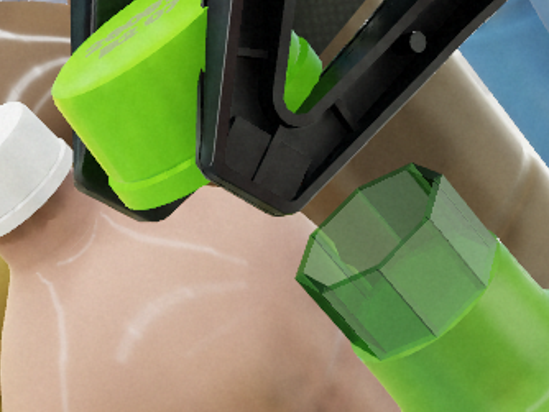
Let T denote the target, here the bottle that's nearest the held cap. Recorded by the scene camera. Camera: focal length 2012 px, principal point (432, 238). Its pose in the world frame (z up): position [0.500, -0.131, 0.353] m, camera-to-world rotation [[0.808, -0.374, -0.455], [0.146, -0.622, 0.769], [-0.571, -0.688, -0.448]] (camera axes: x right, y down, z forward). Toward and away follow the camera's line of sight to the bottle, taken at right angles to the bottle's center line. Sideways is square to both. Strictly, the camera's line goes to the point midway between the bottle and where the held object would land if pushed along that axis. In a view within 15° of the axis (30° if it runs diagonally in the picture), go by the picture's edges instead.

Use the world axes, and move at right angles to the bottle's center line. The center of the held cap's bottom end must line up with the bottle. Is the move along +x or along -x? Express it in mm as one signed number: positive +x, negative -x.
4

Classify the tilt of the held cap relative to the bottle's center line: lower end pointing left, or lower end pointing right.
left

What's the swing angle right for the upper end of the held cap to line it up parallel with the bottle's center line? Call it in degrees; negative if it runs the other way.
-4

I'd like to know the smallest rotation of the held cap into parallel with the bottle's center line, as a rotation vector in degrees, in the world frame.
[6, -1, 0]

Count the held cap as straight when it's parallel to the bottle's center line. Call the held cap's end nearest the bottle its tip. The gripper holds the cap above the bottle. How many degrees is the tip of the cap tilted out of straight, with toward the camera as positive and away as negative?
+4°

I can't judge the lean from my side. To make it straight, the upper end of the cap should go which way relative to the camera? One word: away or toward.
toward

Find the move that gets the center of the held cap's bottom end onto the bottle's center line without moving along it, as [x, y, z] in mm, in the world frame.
[3.6, 6.6, 0.0]

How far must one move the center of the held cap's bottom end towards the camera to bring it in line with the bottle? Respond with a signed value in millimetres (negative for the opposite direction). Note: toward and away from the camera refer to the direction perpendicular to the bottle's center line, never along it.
-4

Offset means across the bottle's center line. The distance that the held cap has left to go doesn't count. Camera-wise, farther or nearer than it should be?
Nearer

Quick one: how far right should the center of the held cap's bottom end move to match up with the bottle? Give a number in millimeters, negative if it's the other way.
7

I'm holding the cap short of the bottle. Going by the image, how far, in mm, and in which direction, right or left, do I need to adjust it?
7 mm, right
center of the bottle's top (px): (368, 226)
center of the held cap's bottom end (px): (221, 130)
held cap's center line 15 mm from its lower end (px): (155, 42)
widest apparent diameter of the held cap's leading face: 242 px
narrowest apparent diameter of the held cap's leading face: 68 px
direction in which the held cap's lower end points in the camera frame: [0.54, 0.75, 0.38]

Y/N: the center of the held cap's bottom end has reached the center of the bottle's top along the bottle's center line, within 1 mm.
no
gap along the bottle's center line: 27 mm
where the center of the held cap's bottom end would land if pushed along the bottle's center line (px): (339, 265)
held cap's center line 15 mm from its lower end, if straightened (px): (150, 48)
